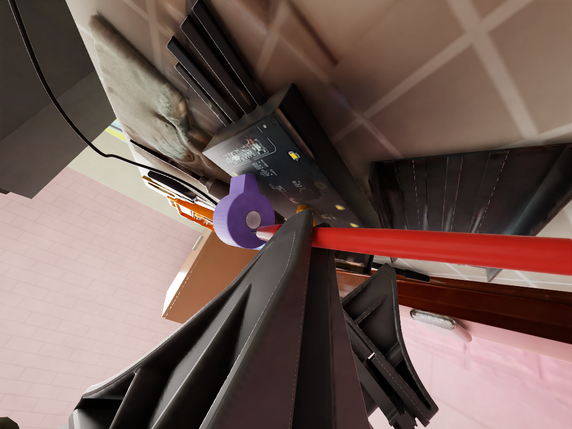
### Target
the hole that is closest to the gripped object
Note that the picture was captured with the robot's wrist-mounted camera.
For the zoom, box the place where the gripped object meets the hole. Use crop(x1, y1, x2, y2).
crop(200, 180, 300, 280)
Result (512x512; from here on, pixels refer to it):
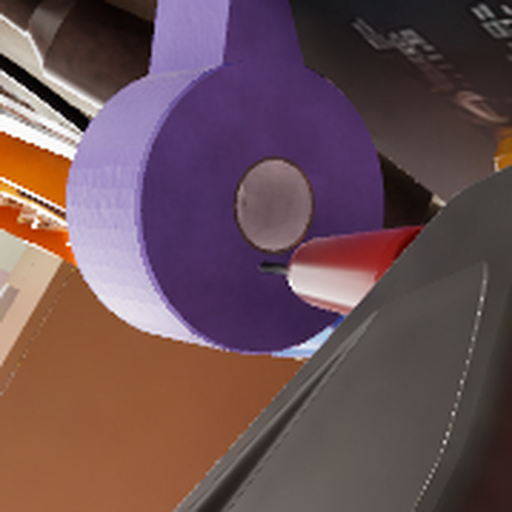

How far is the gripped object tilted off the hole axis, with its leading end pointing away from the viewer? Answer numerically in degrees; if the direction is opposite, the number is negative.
8

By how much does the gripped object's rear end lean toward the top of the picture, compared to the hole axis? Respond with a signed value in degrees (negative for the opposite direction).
1

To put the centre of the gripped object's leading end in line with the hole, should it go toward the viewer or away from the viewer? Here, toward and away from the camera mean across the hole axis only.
away
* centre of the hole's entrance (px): (275, 205)
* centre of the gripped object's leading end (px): (259, 266)
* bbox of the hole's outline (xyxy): [236, 160, 311, 250]
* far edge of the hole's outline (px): (311, 208)
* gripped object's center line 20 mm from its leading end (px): (344, 273)
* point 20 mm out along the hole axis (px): (380, 208)
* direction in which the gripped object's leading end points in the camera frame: [-0.60, 0.04, 0.80]
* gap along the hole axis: 1.8 mm
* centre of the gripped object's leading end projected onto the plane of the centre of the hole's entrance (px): (251, 265)
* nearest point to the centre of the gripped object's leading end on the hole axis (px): (283, 205)
